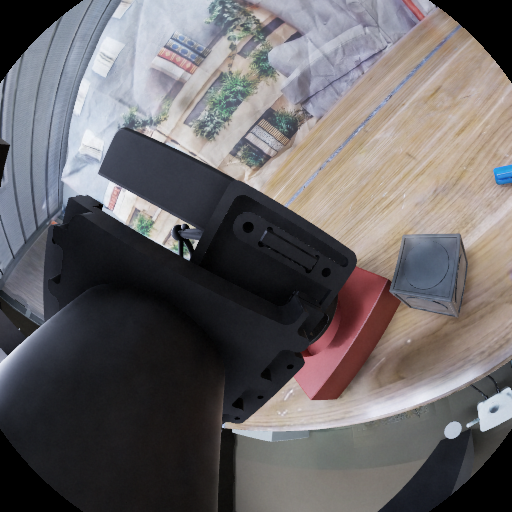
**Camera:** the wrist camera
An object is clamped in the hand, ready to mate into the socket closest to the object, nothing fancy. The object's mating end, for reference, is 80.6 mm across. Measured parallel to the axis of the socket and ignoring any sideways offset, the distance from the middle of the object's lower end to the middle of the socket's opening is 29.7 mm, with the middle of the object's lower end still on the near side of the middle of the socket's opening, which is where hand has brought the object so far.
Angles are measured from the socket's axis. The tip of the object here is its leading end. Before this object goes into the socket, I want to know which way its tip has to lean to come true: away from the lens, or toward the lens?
Away from the lens
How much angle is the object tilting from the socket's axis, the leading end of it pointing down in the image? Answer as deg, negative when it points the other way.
+1
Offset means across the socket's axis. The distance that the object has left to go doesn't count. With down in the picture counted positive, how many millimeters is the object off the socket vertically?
-10 mm
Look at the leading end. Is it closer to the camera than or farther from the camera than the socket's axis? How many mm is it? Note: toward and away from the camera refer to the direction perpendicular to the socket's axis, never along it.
23 mm closer
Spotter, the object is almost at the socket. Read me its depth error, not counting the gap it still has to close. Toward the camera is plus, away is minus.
+23 mm
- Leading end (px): [308, 308]
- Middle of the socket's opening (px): [310, 319]
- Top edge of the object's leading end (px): [323, 271]
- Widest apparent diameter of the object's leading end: 81 px
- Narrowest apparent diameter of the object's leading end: 48 px
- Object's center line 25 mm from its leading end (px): [288, 299]
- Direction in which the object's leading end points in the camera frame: [0.85, 0.43, 0.30]
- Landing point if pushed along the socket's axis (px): [327, 316]
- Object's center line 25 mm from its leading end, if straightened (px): [289, 300]
